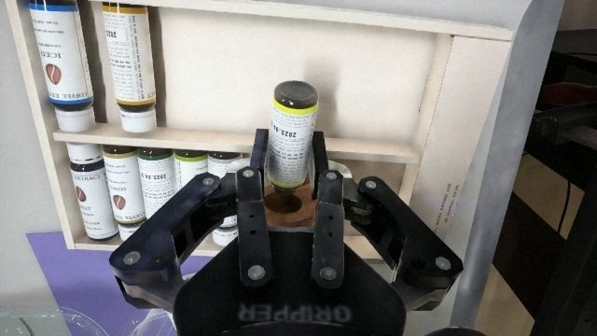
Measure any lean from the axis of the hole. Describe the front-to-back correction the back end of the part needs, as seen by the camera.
Leaning away from the camera

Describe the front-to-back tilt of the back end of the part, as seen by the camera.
Leaning toward the camera

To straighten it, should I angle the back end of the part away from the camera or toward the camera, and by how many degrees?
Away from the camera, 15 degrees

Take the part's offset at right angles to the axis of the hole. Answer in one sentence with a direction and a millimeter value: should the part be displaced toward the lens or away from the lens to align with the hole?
It should be displaced 5.3 mm away from the lens.

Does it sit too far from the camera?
No.

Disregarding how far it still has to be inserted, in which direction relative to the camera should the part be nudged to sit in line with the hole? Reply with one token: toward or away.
away
